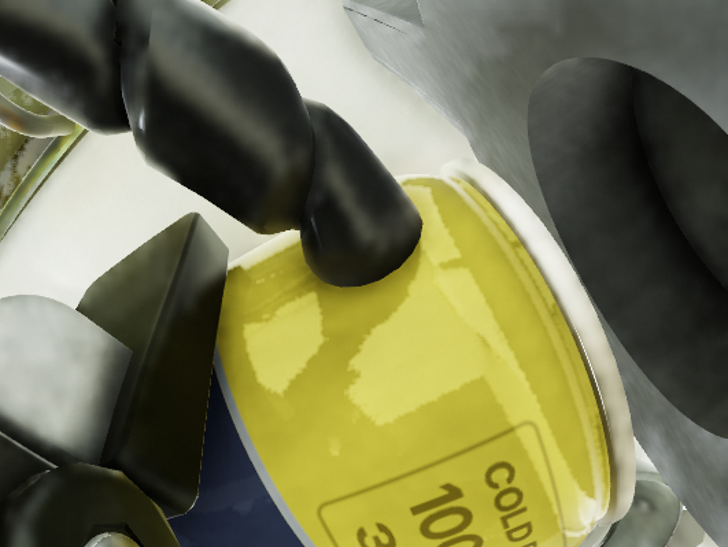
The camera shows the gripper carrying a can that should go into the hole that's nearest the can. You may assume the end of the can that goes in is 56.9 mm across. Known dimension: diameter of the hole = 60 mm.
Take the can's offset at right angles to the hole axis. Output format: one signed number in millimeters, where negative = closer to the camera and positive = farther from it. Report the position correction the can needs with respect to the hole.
-1
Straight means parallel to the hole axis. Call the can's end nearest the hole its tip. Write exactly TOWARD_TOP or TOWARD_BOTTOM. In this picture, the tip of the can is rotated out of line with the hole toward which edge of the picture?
TOWARD_BOTTOM
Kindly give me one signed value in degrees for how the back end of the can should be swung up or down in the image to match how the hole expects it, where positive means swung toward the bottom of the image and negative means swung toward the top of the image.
+5°
